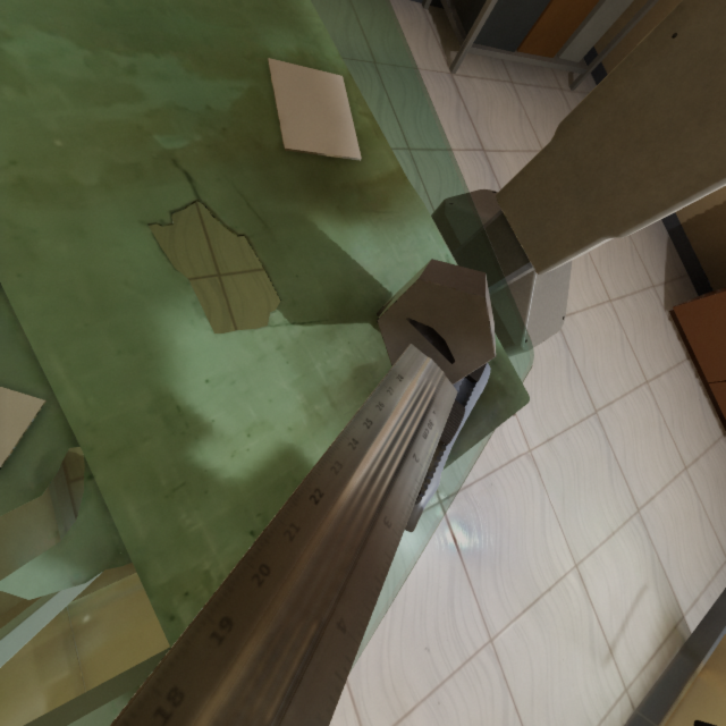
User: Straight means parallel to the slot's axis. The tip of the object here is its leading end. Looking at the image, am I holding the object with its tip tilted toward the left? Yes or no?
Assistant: No
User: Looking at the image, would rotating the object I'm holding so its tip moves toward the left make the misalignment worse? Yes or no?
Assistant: No
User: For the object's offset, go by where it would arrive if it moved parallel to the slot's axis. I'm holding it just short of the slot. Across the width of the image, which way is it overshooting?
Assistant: To the right.
